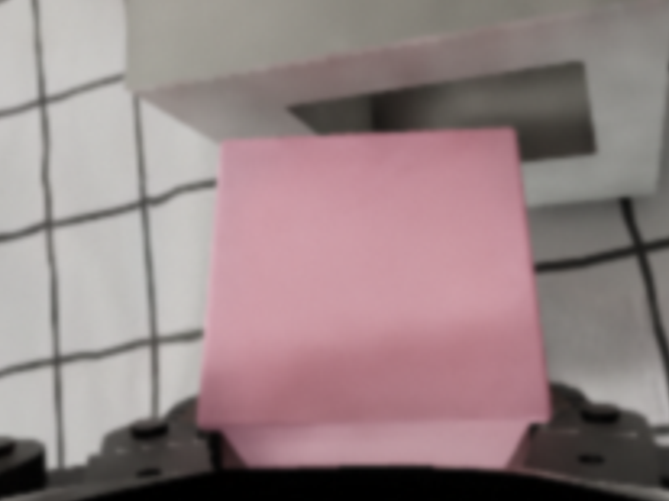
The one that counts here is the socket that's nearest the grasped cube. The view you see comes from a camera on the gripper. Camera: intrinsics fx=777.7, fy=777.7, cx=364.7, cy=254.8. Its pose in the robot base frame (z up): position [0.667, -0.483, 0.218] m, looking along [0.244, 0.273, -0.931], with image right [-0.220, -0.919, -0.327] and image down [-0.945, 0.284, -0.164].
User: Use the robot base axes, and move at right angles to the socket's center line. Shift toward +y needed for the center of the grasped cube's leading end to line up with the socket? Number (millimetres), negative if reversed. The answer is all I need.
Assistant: -16
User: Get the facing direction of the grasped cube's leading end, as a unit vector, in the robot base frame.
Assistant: [0.95, -0.11, -0.29]
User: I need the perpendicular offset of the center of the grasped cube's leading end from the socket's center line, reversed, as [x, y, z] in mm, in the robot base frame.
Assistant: [-3.5, -16.1, -6.2]
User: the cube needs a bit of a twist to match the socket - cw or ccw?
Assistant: ccw
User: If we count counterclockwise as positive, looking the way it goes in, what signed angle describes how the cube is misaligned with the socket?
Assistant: -17°
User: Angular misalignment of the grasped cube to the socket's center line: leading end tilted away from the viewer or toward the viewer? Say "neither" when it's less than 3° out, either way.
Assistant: away
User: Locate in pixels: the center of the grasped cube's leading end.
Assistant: [371, 206]
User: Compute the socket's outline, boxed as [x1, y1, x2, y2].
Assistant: [282, 59, 598, 180]
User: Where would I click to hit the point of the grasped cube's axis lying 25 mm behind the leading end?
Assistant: [374, 323]
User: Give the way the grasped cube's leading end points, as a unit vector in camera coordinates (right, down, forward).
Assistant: [-0.02, -0.88, 0.47]
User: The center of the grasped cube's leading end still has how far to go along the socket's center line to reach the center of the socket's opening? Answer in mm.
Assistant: 15 mm
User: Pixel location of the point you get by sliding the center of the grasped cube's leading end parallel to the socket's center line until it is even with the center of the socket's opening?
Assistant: [369, 133]
